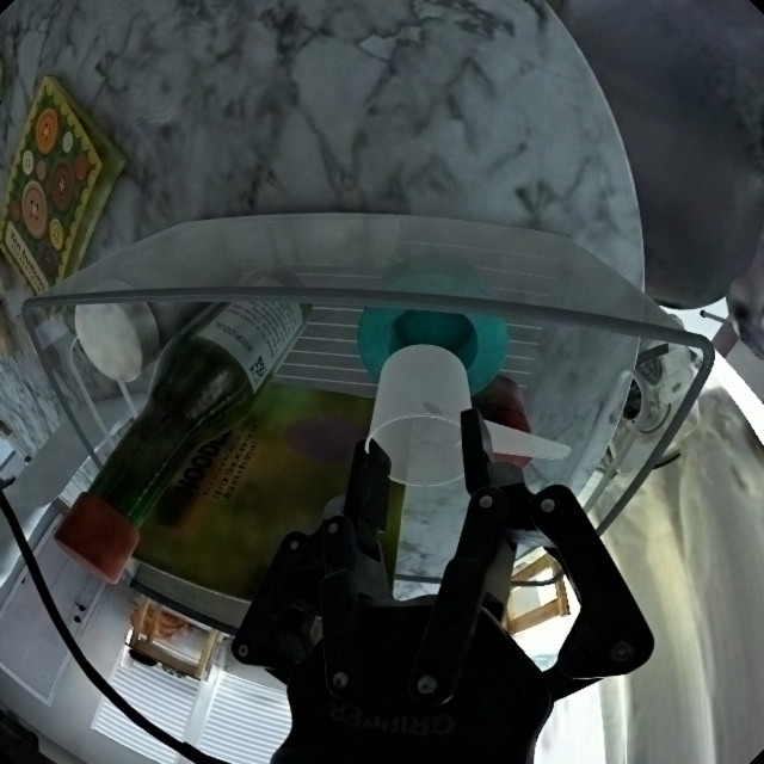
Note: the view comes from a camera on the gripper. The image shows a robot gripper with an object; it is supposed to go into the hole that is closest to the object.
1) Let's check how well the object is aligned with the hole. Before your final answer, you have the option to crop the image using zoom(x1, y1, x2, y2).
zoom(310, 220, 570, 480)
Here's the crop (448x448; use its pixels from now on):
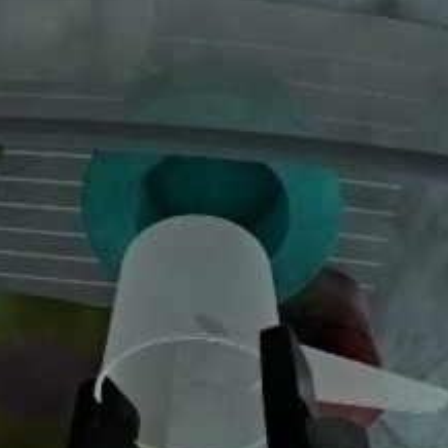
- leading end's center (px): (196, 274)
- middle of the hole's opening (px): (211, 217)
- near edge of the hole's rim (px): (215, 144)
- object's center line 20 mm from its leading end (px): (194, 321)
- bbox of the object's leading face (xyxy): [122, 212, 270, 327]
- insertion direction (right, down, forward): [0.14, -0.58, 0.80]
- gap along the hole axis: 11.5 mm
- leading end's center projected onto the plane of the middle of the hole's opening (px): (197, 253)
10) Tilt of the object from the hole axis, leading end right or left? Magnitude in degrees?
2 degrees left
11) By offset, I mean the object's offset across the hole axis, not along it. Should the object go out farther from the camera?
No
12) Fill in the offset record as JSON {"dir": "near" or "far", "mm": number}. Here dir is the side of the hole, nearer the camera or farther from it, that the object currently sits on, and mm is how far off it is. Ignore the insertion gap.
{"dir": "far", "mm": 13.2}
